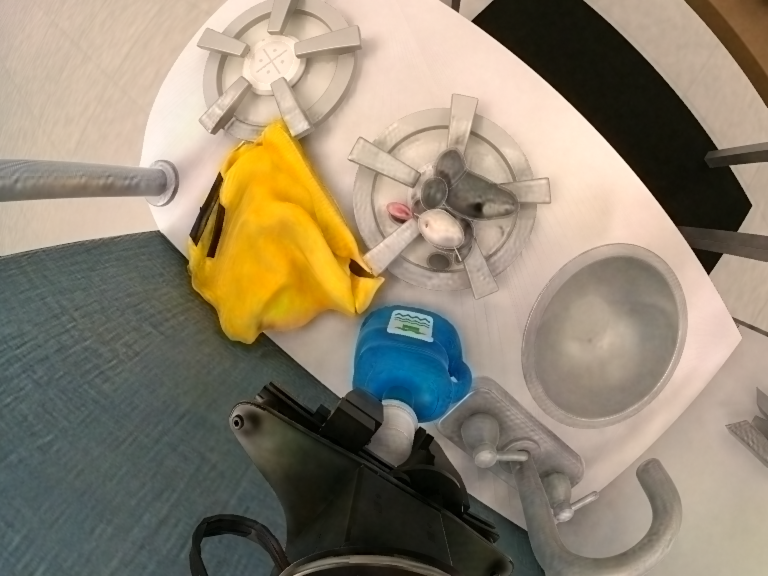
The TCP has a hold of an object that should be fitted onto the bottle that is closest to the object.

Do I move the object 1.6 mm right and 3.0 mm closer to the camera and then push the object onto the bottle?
Not yet. Tilt the object's tail end 2° left and 9° farther from the camera, pivoting on its leading end. Then make that move, and guide it straight on.

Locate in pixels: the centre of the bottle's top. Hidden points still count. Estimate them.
[396, 411]

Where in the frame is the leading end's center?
[390, 424]

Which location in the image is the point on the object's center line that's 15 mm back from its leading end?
[388, 438]

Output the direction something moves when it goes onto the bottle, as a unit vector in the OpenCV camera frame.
[0.12, -0.19, 0.97]

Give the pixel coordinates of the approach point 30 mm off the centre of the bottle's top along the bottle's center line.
[389, 448]

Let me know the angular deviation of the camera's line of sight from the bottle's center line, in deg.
31

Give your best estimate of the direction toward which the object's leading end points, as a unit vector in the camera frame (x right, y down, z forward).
[0.06, -0.05, 1.00]

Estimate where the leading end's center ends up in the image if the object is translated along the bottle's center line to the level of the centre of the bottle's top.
[391, 416]

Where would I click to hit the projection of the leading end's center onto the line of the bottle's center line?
[394, 419]

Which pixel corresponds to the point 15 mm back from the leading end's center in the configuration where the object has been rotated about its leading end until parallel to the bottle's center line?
[386, 442]
